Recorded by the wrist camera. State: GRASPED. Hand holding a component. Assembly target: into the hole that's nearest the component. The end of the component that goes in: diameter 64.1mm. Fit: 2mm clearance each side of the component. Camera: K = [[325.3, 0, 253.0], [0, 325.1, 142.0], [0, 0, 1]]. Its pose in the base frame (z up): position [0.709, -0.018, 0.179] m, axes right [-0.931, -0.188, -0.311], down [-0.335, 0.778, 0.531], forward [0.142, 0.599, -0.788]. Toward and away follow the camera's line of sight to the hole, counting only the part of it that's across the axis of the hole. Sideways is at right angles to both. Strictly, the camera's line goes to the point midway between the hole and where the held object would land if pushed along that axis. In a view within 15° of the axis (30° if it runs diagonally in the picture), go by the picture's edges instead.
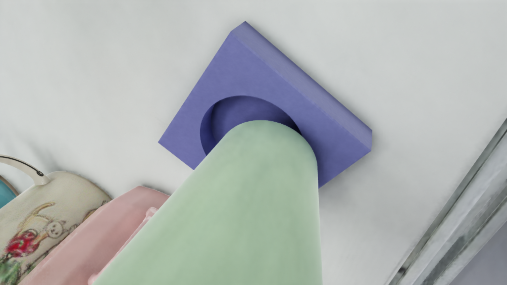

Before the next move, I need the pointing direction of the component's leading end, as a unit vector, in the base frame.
[0.06, 0.03, -1.00]
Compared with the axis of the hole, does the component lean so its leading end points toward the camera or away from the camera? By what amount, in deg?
2° away
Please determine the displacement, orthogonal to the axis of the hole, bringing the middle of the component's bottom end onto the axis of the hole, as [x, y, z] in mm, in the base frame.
[13.0, -4.9, 0.0]
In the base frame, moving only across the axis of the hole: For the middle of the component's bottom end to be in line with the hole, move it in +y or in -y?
-y
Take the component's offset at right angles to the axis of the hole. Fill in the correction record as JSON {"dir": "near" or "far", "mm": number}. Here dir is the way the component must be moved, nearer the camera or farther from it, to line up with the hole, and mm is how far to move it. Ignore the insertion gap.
{"dir": "near", "mm": 2}
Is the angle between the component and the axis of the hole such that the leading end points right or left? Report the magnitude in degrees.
3° left
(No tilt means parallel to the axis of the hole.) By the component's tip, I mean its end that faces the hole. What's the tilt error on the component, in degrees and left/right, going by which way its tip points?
3° left
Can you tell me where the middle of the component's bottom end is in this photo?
(267, 162)
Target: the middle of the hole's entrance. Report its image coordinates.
(250, 146)
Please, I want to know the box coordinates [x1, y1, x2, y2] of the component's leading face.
[220, 118, 317, 199]
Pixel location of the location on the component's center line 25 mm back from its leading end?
(257, 188)
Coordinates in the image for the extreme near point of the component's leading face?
(288, 125)
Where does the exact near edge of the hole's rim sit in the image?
(271, 103)
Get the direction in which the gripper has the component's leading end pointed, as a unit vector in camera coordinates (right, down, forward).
[0.25, -0.53, 0.81]
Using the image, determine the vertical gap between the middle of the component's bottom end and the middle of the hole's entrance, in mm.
3
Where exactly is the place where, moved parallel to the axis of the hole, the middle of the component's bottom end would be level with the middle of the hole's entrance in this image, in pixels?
(268, 159)
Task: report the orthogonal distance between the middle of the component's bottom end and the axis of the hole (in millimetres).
14
